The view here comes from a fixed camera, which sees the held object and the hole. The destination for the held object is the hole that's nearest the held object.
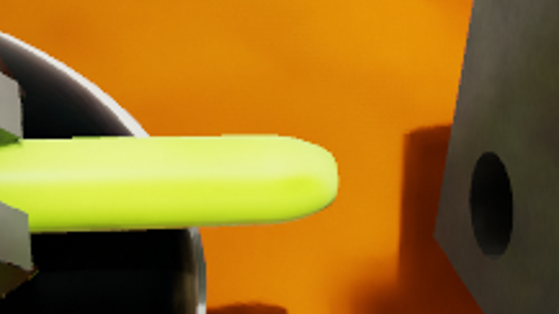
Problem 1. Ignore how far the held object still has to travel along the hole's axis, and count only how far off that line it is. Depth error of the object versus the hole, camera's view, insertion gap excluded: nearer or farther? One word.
farther
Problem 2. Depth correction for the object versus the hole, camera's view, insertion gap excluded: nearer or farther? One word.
nearer
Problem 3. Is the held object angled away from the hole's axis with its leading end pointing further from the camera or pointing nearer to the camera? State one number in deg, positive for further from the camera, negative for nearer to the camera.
+1
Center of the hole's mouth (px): (490, 205)
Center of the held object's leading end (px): (331, 178)
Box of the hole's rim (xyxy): [469, 152, 513, 259]
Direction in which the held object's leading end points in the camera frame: [0.93, -0.05, 0.35]
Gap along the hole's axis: 17 mm
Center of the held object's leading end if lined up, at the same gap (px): (346, 212)
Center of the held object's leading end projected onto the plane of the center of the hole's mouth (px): (471, 173)
